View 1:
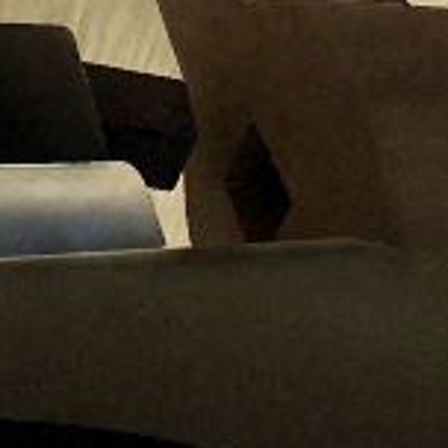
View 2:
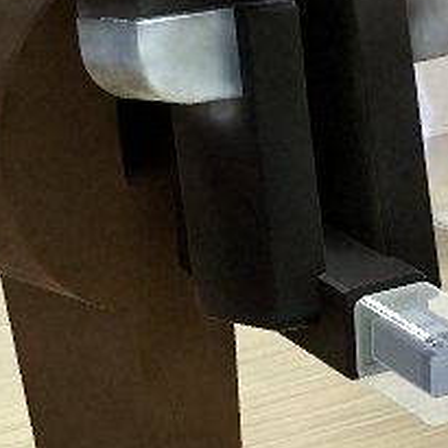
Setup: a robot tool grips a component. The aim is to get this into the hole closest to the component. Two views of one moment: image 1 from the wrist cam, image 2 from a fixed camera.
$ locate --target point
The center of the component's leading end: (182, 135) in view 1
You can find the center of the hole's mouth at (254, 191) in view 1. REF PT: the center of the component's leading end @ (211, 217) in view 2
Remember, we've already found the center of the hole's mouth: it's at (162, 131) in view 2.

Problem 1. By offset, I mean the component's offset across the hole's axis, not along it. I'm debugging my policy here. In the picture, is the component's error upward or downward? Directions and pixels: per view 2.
Downward
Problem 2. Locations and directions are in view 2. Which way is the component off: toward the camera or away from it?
Away from the camera, 6.8 mm.
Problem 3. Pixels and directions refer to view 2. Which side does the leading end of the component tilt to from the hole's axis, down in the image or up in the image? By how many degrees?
9° up
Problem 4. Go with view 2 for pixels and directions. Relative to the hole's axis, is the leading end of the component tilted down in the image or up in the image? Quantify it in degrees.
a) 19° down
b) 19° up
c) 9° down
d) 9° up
d
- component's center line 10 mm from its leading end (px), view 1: (108, 122)
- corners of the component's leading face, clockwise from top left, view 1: (189, 77), (201, 137), (174, 196), (166, 133)
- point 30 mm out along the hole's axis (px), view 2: (284, 159)
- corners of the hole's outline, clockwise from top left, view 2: (114, 94), (197, 75), (209, 168), (126, 188)
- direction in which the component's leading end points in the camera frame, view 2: [-0.42, -0.30, 0.86]
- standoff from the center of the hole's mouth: 5.2 mm
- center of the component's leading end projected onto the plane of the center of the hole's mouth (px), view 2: (191, 211)
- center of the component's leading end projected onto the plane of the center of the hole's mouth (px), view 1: (218, 136)
